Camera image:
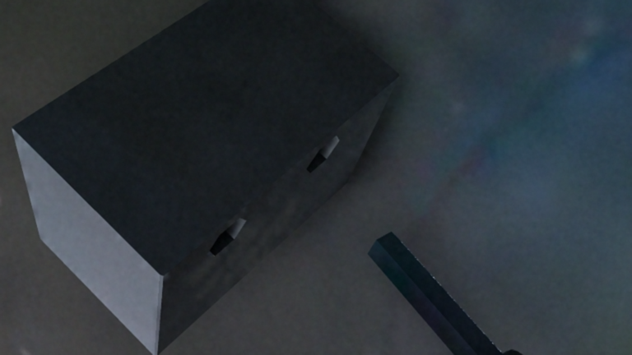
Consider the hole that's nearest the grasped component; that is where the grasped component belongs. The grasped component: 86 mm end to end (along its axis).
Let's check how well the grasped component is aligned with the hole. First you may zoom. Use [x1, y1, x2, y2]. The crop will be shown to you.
[220, 85, 490, 355]
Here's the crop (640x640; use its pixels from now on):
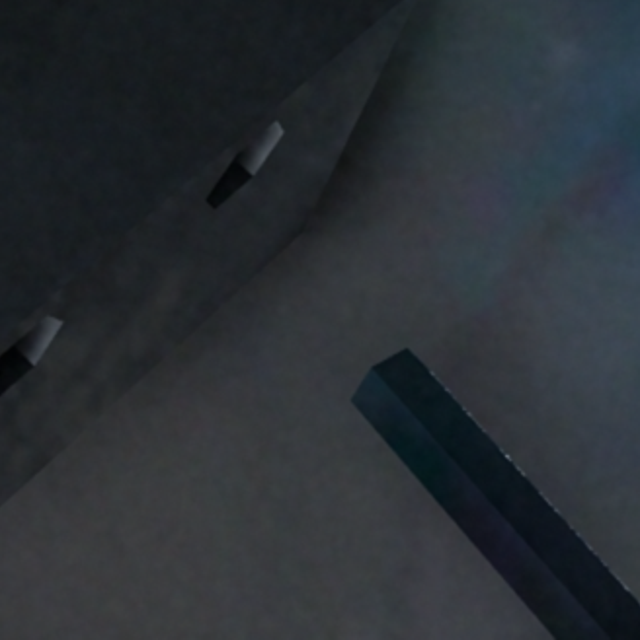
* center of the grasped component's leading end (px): (386, 380)
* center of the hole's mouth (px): (245, 165)
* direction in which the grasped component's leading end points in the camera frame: [-0.56, -0.64, 0.53]
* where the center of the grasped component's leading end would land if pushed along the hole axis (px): (206, 218)
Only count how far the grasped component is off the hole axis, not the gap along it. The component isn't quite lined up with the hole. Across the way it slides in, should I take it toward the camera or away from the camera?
toward
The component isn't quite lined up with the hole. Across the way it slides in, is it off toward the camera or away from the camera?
away
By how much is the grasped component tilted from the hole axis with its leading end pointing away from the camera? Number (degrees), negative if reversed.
21
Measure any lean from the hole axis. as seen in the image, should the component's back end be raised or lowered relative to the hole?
it should be raised.
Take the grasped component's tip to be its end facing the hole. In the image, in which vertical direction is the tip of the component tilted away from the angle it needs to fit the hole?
Up
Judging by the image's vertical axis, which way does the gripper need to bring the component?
Up
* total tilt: 21°
